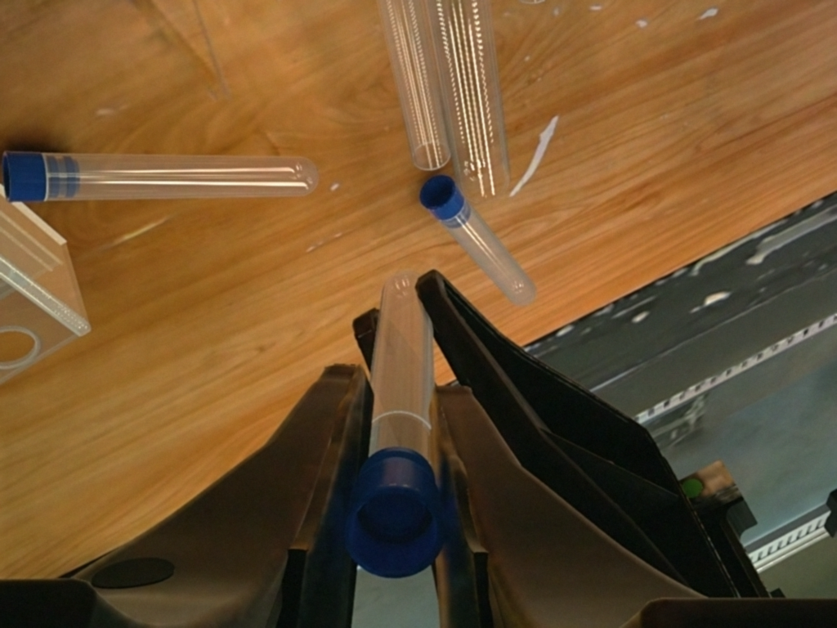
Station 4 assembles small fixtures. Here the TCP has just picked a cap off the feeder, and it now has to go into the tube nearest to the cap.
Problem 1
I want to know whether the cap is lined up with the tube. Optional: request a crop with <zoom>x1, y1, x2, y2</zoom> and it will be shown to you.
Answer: <zoom>240, 360, 470, 590</zoom>
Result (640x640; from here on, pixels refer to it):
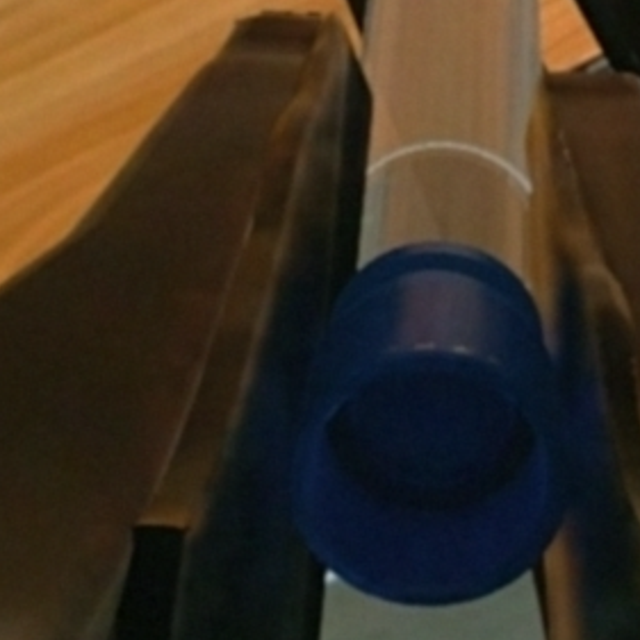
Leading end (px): (436, 328)
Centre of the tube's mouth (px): (441, 238)
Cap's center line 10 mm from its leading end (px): (431, 415)
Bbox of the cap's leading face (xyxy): [331, 230, 542, 424]
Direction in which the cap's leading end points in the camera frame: [0.00, -0.25, 0.97]
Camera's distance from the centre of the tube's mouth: 14.8 cm
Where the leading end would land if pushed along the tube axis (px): (442, 212)

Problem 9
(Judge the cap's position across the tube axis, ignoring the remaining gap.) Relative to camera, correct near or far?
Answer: Far

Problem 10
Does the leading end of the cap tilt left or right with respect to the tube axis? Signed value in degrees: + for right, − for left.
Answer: 0

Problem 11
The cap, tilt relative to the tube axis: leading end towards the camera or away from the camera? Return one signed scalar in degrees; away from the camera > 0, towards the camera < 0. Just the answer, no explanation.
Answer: 6
